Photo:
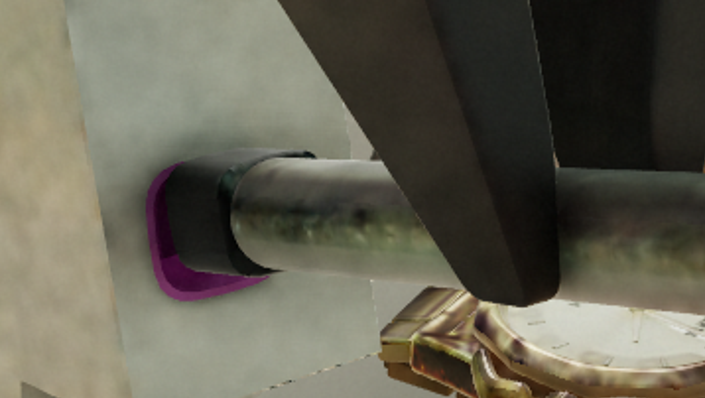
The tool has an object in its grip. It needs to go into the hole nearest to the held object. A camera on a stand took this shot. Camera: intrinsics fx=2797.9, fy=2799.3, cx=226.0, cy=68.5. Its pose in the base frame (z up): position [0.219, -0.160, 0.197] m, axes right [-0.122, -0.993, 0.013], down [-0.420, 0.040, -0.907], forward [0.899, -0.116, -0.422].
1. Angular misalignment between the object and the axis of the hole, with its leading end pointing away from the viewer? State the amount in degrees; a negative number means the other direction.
2

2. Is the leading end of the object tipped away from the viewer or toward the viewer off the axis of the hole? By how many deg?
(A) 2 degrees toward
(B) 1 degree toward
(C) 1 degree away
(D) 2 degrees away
D

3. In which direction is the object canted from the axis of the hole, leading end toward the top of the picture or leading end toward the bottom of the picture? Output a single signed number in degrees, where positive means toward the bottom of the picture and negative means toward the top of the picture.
6

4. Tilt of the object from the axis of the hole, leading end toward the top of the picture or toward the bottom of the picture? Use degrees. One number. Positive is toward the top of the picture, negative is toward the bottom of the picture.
-6

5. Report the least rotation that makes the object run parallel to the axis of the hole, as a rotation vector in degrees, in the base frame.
[2, -6, -1]

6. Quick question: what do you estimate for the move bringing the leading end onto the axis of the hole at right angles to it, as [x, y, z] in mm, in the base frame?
[-0.6, 0.0, -1.9]

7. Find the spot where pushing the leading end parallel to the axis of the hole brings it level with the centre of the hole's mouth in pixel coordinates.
(215, 208)

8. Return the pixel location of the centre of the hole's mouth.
(216, 224)

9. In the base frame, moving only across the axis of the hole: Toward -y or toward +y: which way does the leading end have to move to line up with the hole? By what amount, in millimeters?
0 mm

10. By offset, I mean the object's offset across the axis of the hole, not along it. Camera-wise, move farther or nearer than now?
Farther

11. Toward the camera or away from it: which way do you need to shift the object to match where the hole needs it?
Away

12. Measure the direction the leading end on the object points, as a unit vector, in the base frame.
[0.85, 0.37, -0.39]

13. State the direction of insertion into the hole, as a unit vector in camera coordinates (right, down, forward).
[-0.48, -0.10, 0.87]

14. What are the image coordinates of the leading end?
(219, 209)

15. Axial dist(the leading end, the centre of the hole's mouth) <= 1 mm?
Yes

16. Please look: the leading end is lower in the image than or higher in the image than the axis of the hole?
Higher

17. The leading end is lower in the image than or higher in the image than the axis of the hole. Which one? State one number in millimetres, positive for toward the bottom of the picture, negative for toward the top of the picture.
-2
